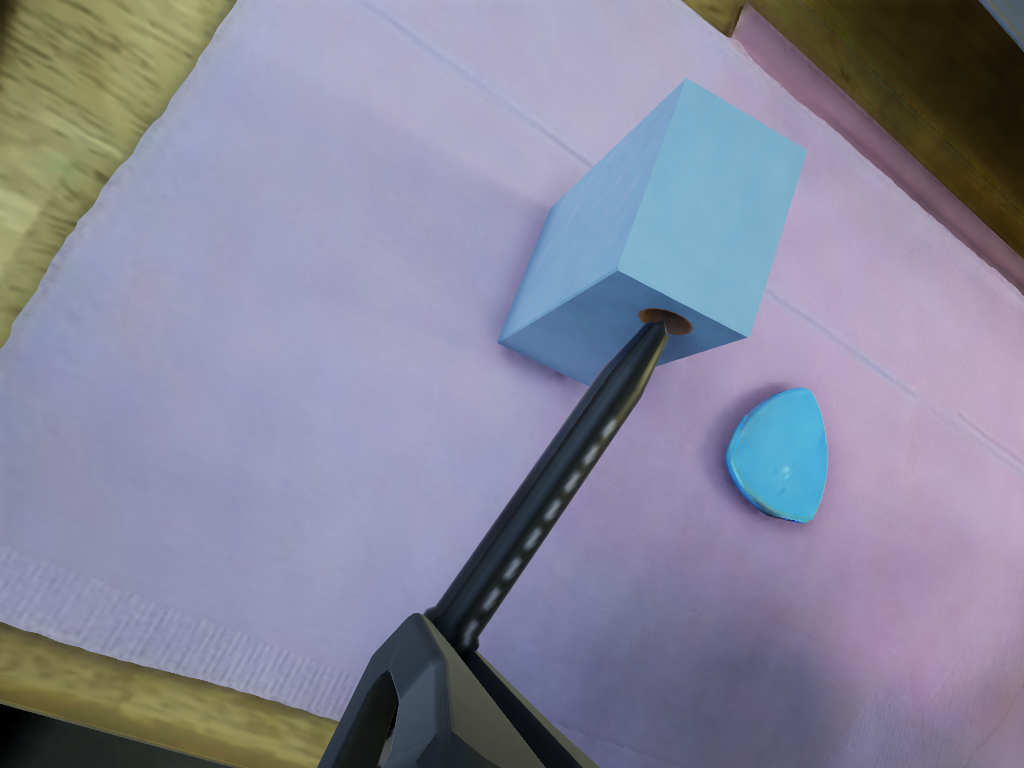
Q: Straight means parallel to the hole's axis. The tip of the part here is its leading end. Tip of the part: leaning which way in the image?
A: Right
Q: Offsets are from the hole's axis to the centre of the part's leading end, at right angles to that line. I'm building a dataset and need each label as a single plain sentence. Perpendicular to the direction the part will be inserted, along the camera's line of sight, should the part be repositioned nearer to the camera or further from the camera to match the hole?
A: It should be repositioned further from the camera.
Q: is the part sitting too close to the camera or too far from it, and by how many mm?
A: too close to the camera, 6 mm
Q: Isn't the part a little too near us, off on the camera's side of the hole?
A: Yes
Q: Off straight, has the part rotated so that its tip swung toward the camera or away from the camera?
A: Toward the camera
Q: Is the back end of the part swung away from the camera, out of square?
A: Yes
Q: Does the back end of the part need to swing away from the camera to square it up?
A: No
